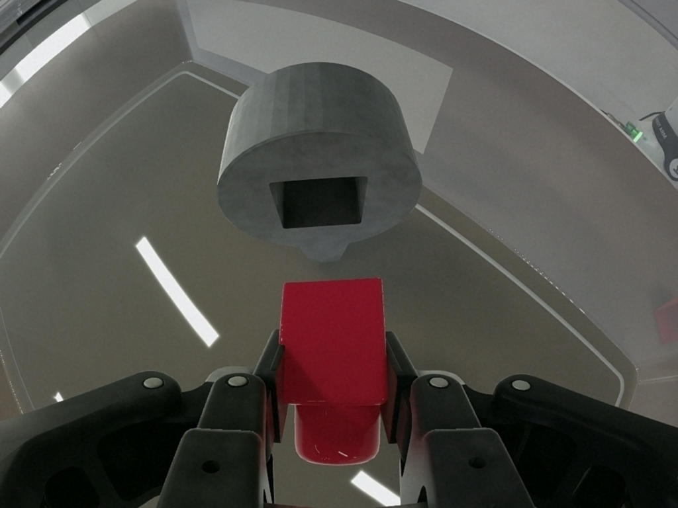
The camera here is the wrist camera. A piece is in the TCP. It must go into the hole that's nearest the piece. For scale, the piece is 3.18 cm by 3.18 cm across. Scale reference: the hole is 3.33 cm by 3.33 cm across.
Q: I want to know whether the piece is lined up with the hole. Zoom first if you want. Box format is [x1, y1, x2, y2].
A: [160, 98, 570, 508]
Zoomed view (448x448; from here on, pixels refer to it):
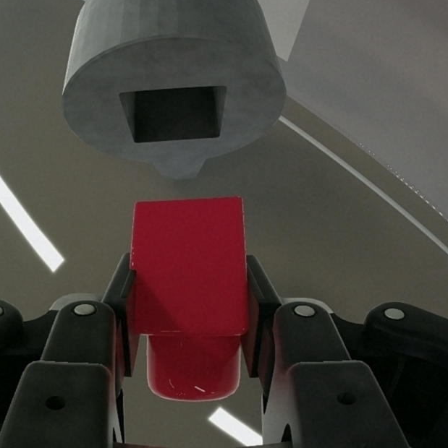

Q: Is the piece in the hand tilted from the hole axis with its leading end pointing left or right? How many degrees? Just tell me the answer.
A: 5 deg right

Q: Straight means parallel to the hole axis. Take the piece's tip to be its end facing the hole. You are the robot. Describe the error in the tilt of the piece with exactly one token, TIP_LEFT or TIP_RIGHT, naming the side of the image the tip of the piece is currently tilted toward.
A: TIP_RIGHT

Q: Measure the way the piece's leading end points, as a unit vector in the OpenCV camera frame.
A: [0.00, -0.87, 0.50]

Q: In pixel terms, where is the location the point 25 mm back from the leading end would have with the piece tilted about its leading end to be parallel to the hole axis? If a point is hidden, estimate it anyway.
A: (200,294)

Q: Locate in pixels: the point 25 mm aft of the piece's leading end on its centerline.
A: (193,294)

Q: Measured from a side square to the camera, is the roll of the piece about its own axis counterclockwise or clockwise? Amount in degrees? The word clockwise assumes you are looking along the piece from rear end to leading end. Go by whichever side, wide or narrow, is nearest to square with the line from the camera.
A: 8 deg counterclockwise

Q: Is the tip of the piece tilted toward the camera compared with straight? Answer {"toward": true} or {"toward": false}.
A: {"toward": false}

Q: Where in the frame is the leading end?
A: (194,218)

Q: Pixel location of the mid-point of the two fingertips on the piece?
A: (189,282)

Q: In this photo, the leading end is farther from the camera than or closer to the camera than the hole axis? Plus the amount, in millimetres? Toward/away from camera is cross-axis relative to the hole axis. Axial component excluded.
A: 9.2 mm farther

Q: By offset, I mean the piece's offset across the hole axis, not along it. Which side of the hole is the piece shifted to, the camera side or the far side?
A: The far side, 9.2 mm.

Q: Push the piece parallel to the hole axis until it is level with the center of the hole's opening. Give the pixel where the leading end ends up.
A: (187,129)

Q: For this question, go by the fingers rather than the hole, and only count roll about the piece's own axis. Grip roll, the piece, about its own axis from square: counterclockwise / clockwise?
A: counterclockwise

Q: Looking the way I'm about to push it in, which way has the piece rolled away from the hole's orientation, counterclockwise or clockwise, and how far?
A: Counterclockwise, 8°.

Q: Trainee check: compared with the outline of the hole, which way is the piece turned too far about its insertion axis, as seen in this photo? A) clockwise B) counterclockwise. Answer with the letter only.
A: B
